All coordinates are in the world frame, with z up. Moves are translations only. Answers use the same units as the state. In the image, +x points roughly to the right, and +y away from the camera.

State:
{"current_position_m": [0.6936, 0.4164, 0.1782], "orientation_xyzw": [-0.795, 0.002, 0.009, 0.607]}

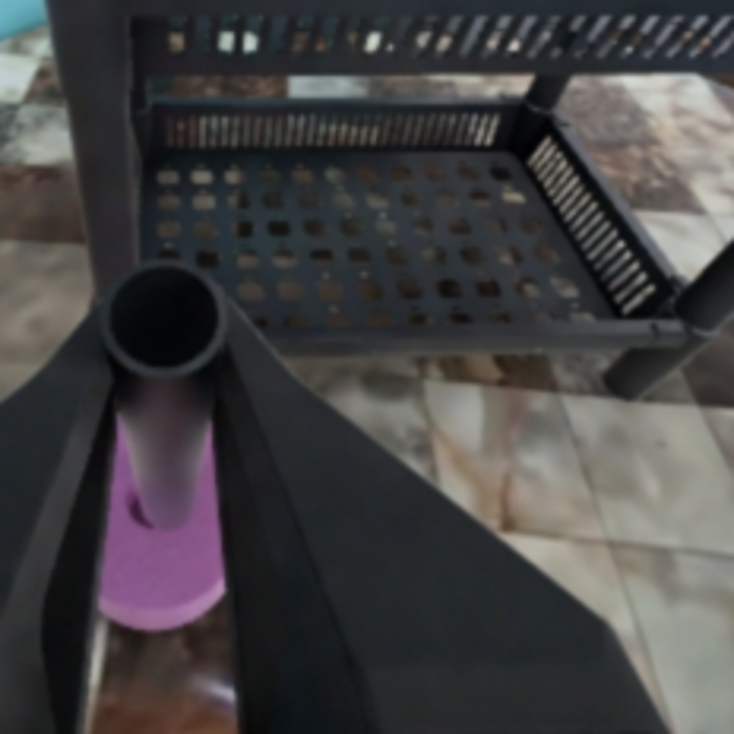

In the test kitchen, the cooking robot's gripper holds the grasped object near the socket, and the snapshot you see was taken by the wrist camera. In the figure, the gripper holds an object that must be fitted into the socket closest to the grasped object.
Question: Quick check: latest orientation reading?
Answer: [-0.795, 0.002, 0.009, 0.607]
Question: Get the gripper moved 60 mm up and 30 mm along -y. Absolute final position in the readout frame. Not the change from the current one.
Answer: [0.6936, 0.3864, 0.2382]
